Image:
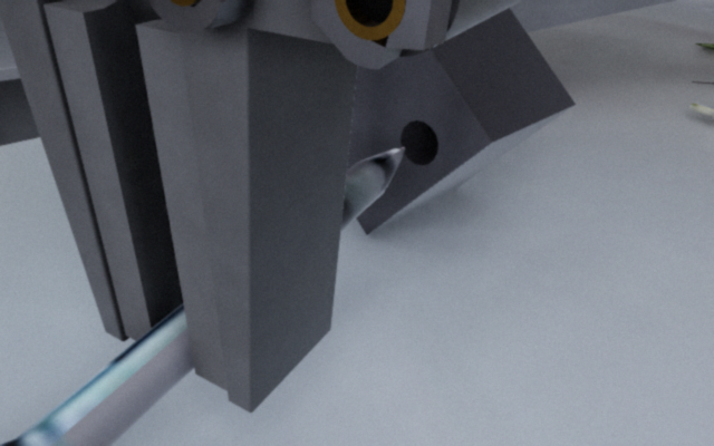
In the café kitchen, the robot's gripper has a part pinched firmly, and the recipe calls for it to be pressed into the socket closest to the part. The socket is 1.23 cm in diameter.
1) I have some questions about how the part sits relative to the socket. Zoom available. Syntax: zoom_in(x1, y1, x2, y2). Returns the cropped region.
zoom_in(310, 40, 500, 230)
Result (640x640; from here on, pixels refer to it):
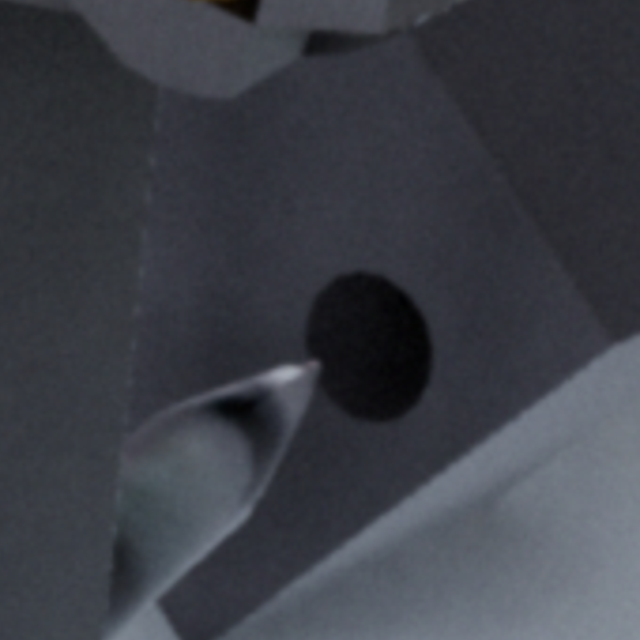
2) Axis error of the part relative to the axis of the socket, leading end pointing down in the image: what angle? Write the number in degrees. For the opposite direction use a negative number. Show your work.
Leading end at (316, 366)
20 mm back along its center line: (187, 478)
If it were straight, that would be at (149, 430)
The difference has a component of 57.6 px down in the image
At about 14.05 px/mm, that's 57.6 / 14.05 = 4.1 mm
Its rear end leans asin(4.1 / 20) = 12° that way, so its leading end points up in the image
Answer: -12
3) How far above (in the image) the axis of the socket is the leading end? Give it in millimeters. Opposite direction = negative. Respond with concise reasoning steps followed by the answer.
Leading end at (316, 366), socket at (367, 348)
Gap along the axis ≈ 7.3 mm
Pushed straight in, it lands at (370, 345)
Its miss has a component of 1.5 px up in the image
Scale that way ≈ 12.36 px/mm
Offset = 1.5 / 12.36 = 0.1 mm
Answer: 0.1
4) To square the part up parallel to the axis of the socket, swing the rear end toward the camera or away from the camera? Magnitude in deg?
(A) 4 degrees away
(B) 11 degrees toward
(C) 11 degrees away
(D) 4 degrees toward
A
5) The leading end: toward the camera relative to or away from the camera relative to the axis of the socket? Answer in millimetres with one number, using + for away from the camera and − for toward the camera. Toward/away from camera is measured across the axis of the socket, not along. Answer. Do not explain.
-0.3
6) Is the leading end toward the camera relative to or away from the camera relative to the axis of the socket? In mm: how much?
0.3 mm toward
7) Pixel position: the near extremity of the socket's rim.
(427, 325)
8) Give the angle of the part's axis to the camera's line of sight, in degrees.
37
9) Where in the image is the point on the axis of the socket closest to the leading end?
(313, 368)
